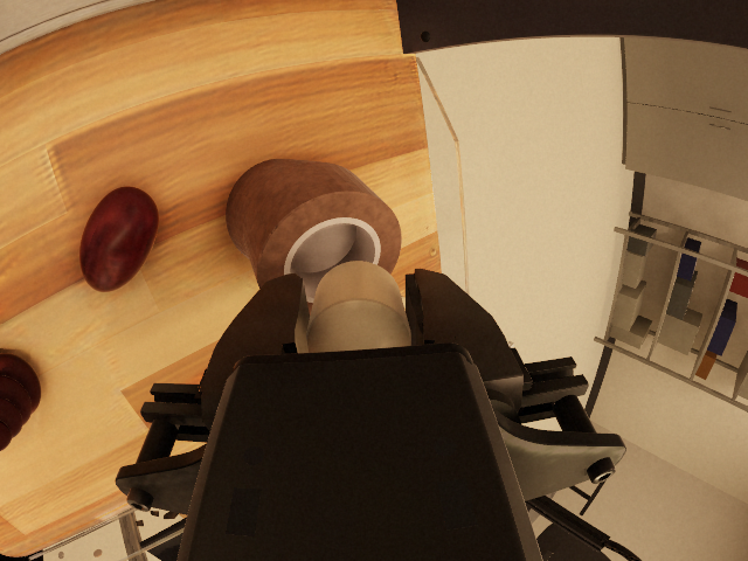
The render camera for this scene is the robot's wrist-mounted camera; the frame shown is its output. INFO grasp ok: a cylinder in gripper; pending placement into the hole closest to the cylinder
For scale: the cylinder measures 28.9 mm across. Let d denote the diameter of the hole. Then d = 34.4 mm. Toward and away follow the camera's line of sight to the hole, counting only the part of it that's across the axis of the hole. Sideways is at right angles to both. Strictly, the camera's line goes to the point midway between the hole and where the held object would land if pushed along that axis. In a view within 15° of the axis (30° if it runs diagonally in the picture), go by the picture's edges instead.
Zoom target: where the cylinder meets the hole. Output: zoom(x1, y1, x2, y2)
zoom(210, 140, 460, 390)
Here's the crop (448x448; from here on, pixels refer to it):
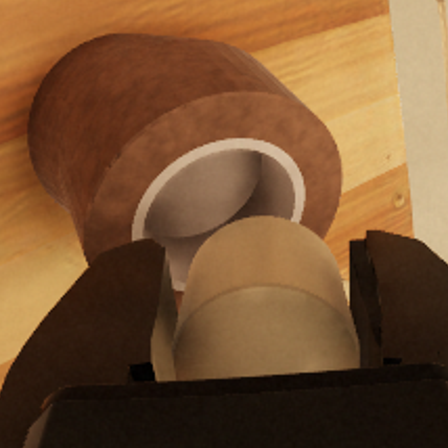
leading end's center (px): (264, 286)
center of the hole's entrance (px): (221, 220)
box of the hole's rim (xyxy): [143, 148, 295, 283]
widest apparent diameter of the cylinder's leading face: 153 px
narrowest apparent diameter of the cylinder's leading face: 138 px

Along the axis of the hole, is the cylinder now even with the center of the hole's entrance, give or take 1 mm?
no
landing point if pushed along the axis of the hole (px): (222, 222)
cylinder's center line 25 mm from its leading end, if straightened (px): (327, 382)

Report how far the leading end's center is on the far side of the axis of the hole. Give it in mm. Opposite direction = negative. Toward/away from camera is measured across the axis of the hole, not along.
1

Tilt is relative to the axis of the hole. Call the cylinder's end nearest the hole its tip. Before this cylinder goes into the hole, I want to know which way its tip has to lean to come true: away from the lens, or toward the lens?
Toward the lens
